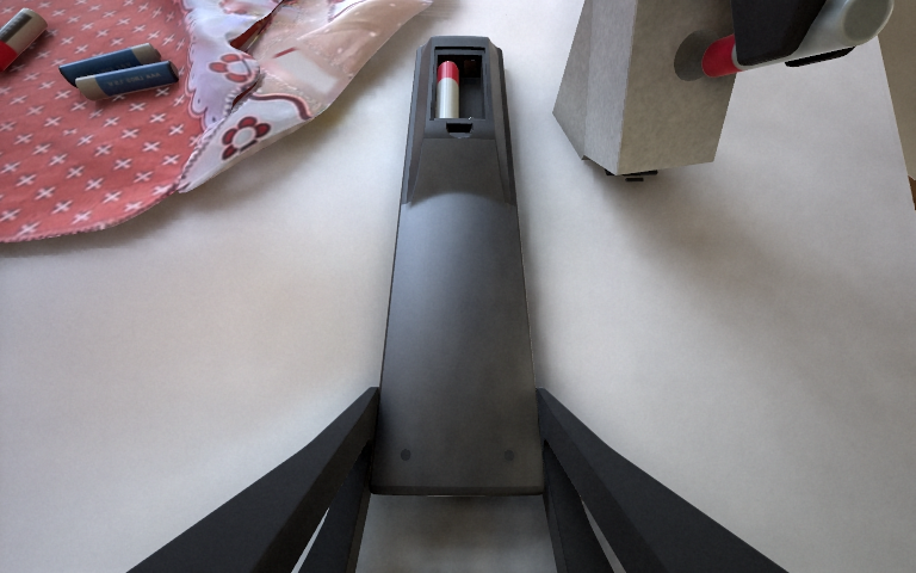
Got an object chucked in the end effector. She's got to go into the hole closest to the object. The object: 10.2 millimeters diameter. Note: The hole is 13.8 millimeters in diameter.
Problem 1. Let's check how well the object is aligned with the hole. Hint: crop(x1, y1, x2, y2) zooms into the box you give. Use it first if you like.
crop(620, 0, 780, 160)
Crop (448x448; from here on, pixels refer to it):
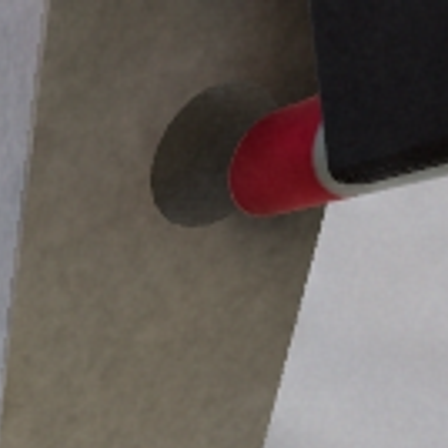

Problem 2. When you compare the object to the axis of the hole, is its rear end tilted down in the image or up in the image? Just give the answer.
Up

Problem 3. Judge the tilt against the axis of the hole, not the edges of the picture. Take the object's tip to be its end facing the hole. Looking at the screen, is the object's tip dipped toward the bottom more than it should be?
Yes

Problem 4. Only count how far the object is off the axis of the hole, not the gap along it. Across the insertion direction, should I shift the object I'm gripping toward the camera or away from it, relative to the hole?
I should shift it toward the camera.

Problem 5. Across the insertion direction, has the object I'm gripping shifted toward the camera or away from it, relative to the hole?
It has shifted away from the camera.

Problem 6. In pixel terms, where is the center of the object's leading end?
[266, 166]

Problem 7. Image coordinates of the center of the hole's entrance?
[214, 156]

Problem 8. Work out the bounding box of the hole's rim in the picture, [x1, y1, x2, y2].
[150, 79, 280, 227]

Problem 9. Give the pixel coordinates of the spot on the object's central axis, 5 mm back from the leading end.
[297, 157]

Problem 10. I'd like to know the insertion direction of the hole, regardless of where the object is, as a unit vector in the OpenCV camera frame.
[-0.01, -0.54, 0.84]

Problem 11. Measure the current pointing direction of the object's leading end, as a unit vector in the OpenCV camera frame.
[0.01, -0.41, 0.91]

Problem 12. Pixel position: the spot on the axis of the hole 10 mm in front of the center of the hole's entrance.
[272, 152]

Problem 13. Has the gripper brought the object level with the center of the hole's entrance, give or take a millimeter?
Yes

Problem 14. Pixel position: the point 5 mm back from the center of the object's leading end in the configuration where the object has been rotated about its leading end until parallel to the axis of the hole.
[296, 165]

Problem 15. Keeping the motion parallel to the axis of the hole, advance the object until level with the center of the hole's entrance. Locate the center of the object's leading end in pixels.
[264, 166]
